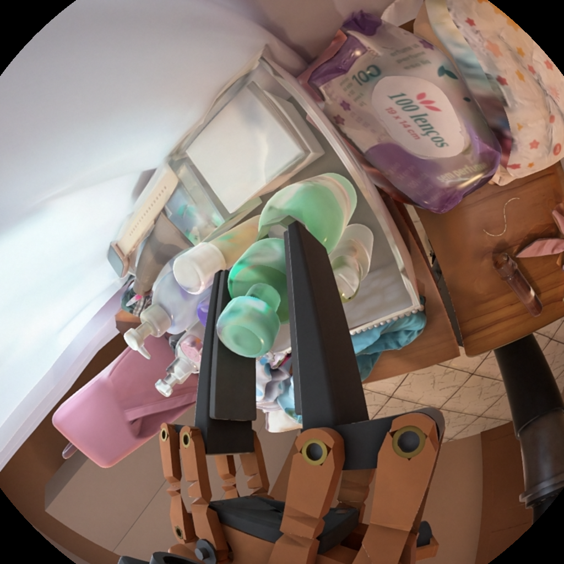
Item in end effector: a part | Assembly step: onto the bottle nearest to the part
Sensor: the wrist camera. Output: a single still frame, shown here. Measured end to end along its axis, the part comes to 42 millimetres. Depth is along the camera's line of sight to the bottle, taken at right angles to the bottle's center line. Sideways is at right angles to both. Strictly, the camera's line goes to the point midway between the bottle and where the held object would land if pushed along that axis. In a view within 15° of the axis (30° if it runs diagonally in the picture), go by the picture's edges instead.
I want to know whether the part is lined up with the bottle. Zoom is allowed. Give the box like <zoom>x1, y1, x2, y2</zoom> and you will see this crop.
<zoom>180, 170, 410, 400</zoom>
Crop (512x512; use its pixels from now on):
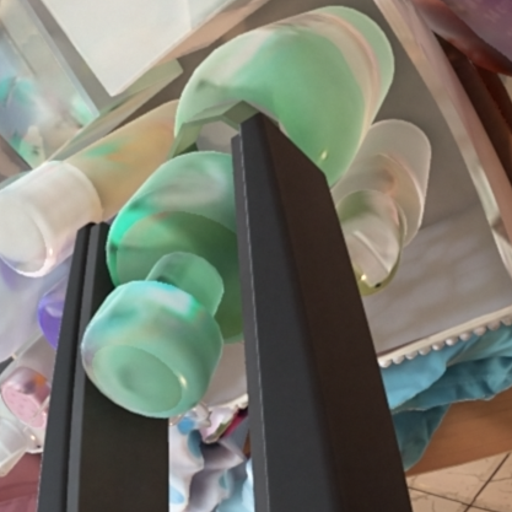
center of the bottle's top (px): (217, 169)
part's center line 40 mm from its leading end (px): (141, 370)
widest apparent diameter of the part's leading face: 167 px
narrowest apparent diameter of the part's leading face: 137 px
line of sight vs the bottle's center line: 32°
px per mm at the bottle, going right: 4.1
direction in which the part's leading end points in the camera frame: [0.26, -0.54, 0.80]
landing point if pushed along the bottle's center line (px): (258, 181)
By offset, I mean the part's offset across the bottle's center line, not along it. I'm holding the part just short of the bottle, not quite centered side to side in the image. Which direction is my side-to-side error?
Rightward.
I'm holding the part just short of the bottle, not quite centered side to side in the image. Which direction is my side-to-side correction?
Leftward.
